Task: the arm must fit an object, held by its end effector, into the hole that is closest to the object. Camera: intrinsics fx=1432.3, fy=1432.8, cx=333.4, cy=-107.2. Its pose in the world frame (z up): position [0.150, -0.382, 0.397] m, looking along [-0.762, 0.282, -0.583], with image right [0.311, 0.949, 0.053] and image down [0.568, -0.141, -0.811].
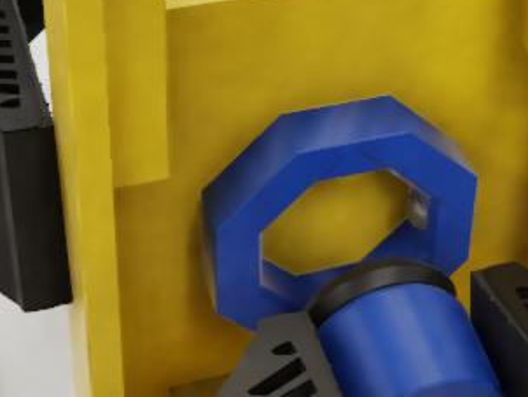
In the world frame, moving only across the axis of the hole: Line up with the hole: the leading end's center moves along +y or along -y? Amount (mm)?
0.8 mm -y

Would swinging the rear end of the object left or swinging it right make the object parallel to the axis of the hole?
Right

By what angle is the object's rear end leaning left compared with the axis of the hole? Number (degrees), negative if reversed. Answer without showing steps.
3

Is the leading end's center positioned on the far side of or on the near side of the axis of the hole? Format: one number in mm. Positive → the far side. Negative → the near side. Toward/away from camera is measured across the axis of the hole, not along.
3.7

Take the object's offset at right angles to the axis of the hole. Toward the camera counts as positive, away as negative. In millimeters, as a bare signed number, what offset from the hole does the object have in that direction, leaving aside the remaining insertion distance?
-3.7

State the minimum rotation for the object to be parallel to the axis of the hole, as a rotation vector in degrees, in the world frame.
[0, -7, 0]

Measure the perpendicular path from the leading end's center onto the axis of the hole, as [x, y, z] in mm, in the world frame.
[-0.3, -0.8, 3.7]

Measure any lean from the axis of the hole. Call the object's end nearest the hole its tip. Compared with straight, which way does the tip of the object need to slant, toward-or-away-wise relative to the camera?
Away from the camera

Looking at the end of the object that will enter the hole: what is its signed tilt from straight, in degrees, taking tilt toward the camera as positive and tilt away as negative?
7°
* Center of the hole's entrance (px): [347, 247]
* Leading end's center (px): [370, 305]
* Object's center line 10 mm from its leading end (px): [396, 371]
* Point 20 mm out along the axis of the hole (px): [400, 362]
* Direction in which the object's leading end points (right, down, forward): [-0.31, -0.60, 0.74]
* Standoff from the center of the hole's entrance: 7.3 mm
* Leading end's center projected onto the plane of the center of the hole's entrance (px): [352, 266]
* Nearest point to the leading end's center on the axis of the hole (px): [365, 286]
